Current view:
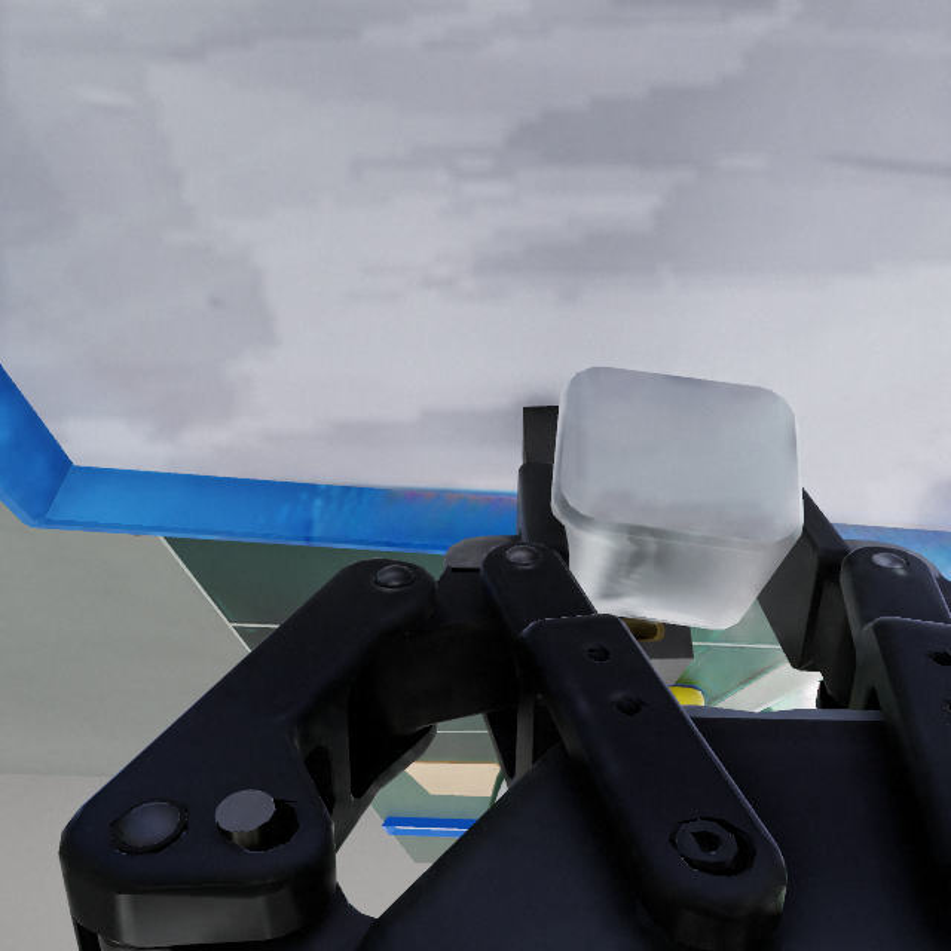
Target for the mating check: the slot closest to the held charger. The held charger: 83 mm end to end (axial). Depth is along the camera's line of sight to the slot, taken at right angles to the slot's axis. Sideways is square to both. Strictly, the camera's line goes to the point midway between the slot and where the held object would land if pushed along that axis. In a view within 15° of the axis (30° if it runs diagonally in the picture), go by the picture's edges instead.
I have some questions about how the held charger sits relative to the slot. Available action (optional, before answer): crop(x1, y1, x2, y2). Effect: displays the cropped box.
crop(490, 490, 690, 690)
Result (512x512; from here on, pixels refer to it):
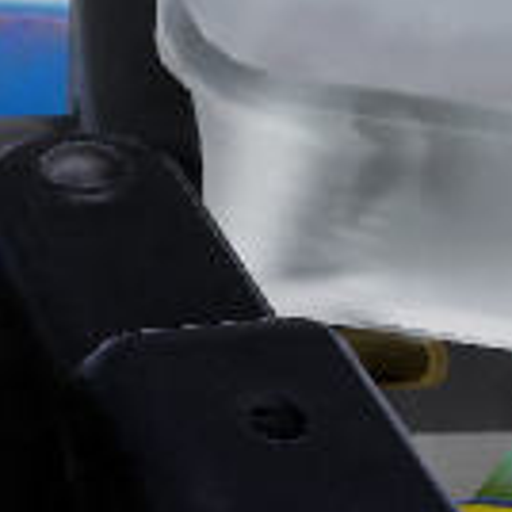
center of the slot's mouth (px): [308, 361]
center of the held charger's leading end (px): [315, 320]
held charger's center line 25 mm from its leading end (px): [357, 226]
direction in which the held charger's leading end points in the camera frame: [0.00, 0.45, 0.89]
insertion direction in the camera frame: [0.04, 0.42, 0.91]
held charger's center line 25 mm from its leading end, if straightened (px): [345, 238]
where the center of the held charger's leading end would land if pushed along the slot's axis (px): [300, 361]

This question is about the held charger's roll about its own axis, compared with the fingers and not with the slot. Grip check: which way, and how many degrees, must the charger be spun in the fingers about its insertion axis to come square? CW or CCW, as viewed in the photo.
CCW 5°

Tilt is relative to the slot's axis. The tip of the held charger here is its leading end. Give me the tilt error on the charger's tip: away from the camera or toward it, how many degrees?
Toward the camera, 3°

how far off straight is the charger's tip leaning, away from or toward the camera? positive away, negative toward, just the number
-3°
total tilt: 3°
